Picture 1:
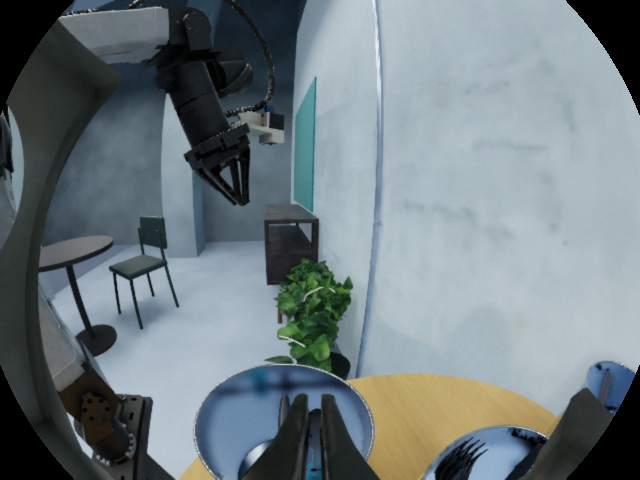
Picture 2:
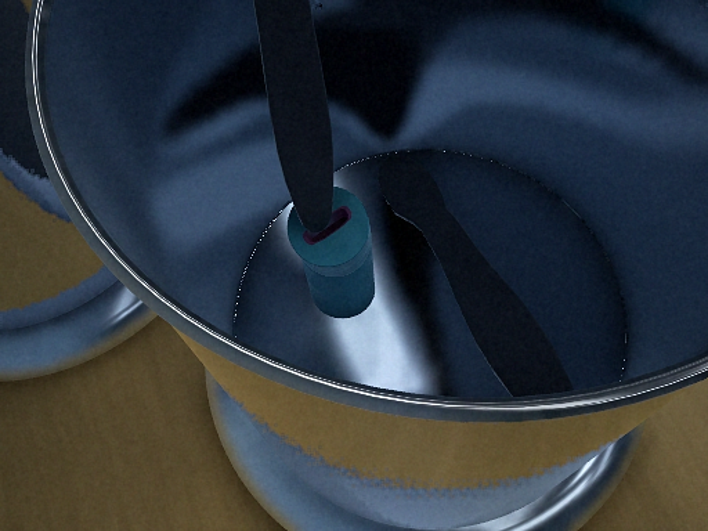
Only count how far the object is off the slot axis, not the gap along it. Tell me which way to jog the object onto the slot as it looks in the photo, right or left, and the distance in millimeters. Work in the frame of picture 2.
Right, 2 millimeters
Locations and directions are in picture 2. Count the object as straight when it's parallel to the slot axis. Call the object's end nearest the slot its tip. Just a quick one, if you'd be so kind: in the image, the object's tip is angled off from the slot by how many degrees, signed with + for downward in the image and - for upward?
+28°
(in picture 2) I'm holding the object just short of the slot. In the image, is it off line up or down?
down
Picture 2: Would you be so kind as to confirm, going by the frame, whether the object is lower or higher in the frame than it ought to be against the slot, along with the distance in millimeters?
Lower, 1 mm
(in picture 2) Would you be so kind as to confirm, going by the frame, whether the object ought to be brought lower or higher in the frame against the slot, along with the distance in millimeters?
Higher, 1 mm
